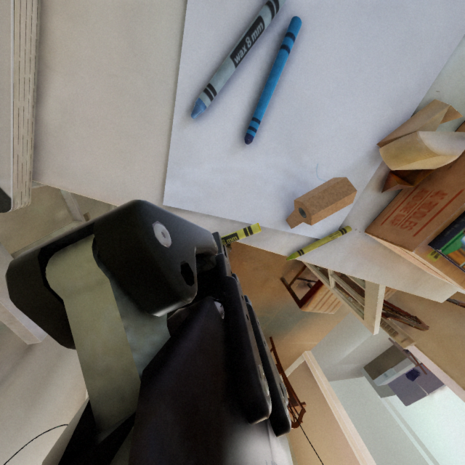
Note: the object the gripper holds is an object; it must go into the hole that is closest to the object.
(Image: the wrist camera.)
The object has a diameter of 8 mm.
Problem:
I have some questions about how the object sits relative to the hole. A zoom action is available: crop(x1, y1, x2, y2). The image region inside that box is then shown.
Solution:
crop(210, 160, 310, 260)
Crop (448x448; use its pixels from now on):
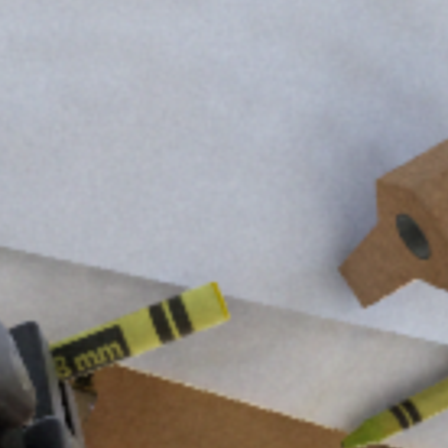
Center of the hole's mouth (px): (412, 236)
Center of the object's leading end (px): (223, 299)
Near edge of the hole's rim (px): (421, 232)
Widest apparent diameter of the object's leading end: 42 px
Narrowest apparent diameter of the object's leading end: 2 px
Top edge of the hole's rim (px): (400, 216)
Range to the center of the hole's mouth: 13.7 cm
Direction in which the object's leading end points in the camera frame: [0.92, -0.36, -0.15]
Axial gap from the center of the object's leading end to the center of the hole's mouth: 36.2 mm
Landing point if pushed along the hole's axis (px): (393, 203)

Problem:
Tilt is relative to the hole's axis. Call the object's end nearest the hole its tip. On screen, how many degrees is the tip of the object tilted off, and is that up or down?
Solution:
9°, down

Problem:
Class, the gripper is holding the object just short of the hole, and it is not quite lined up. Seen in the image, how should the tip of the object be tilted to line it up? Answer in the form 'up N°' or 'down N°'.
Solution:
up 9°

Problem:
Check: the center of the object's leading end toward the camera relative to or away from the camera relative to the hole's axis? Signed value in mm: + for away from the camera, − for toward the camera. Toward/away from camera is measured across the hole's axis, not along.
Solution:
-0.5

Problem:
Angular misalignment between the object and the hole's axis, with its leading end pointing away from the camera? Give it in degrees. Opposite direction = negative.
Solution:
-5

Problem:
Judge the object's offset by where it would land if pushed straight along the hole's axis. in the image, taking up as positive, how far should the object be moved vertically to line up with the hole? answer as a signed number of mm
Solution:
-7.1 mm

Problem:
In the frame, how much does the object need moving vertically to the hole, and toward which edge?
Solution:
7.1 mm, toward the bottom edge
